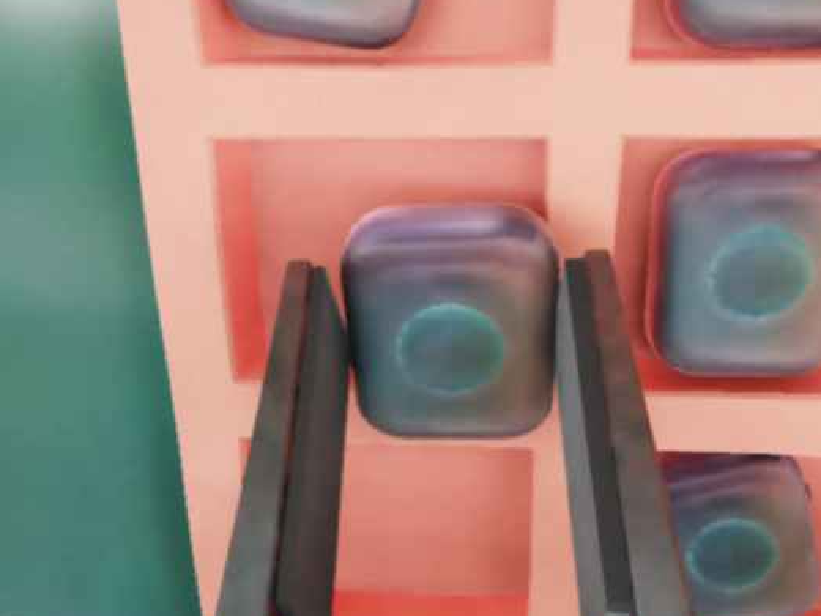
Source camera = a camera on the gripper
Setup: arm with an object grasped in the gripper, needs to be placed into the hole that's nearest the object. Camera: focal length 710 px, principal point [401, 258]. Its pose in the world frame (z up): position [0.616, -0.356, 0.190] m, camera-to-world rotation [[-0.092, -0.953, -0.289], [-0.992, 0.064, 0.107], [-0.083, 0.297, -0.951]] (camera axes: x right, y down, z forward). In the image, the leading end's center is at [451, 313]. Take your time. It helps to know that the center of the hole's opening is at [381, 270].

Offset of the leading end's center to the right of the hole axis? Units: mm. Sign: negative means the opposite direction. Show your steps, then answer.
Leading end at [451, 313], hole at [381, 270]
Gap along the axis ≈ 10.1 mm
Pushed straight in, it lands at [452, 295]
Its miss has a component of 74.9 px to the right
Scale that way ≈ 4.75 px/mm
Offset = 74.9 / 4.75 = 15.8 mm
So: 15.8

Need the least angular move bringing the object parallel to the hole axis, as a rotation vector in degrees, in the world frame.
[1, 12, 0]

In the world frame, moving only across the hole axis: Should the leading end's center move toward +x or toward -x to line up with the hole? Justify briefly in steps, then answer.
Move to the right ≈ -15.8 mm, along [-0.26, -0.97, 0.00]
Move away from the viewer ≈ -2.5 mm, along [-0.97, 0.26, 0.00]
x: -15.8 × -0.26 + -2.5 × -0.97 = 6.5 mm
So: +x

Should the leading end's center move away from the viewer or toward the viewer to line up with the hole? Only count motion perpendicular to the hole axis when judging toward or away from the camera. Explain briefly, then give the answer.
Leading end at [451, 313], hole at [381, 270]
Gap along the axis ≈ 10.1 mm
Pushed straight in, it lands at [452, 295]
Its miss has a component of 11.4 px away from the viewer
Scale that way ≈ 4.48 px/mm
Offset = 11.4 / 4.48 = 2.5 mm
So: Toward

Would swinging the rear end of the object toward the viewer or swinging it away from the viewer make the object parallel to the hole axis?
Toward

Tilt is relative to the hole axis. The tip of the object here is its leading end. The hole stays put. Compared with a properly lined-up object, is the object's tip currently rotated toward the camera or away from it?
The tip is rotated 11° toward the camera.

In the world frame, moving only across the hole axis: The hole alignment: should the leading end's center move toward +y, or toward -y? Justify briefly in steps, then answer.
Move to the right ≈ -15.8 mm, along [-0.26, -0.97, 0.00]
Move away from the viewer ≈ -2.5 mm, along [-0.97, 0.26, 0.00]
y: -15.8 × -0.97 + -2.5 × 0.26 = 14.7 mm
So: +y

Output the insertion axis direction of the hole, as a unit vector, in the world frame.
[0.00, 0.00, -1.00]

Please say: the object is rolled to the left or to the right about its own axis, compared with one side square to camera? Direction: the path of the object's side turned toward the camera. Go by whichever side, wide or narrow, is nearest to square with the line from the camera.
Left

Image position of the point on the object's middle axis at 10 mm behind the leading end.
[450, 342]

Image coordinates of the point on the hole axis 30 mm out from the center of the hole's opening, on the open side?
[361, 325]

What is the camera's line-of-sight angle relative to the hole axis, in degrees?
19°

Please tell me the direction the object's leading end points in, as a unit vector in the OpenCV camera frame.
[0.08, -0.48, 0.87]

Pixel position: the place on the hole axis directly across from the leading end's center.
[375, 286]

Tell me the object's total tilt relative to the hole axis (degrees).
12°

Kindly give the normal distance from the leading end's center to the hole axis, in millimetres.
16.0 mm
